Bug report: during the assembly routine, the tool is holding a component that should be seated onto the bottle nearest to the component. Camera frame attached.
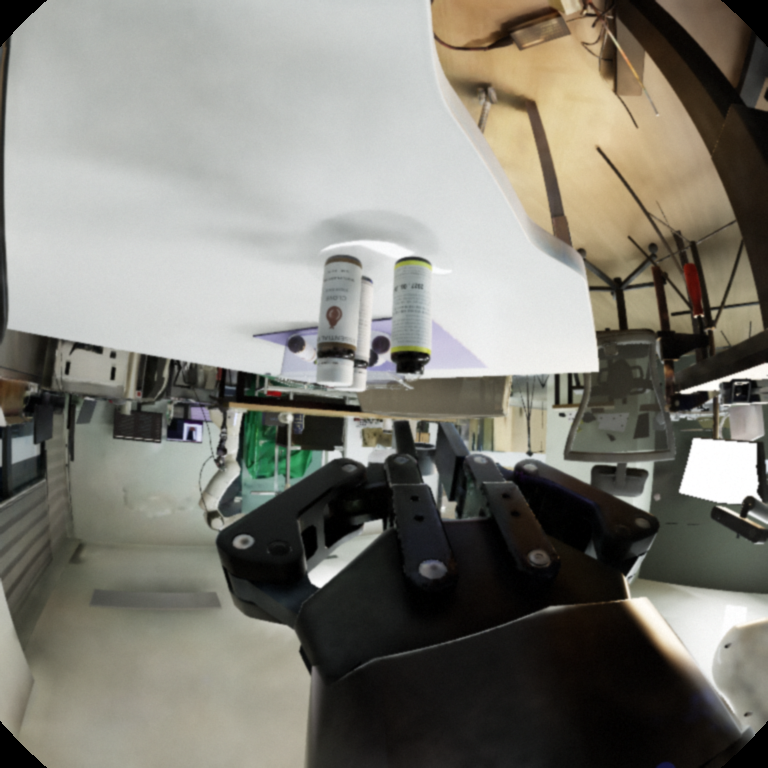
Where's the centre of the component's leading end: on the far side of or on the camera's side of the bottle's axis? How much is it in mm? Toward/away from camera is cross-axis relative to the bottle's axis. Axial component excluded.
Hard to tell from this view: somewhere between 24.0 mm to the camera's side and 7.0 mm to the camera's side. A closer look or another angle would help.
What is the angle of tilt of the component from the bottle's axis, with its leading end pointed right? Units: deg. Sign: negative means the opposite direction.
+1
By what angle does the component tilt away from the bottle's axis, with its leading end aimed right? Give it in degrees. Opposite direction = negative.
+1
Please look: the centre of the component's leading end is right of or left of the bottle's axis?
Right
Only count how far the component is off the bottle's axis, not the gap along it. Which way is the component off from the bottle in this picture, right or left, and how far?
Right, 6.5 mm
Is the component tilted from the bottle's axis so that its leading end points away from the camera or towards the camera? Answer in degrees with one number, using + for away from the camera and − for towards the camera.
-6
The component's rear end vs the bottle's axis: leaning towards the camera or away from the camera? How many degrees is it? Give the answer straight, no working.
6° away
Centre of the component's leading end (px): (418, 445)
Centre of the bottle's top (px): (409, 373)
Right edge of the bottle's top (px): (423, 374)
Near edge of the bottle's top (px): (409, 371)
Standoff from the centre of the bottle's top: 39.6 mm
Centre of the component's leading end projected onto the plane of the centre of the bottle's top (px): (421, 368)
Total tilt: 6°
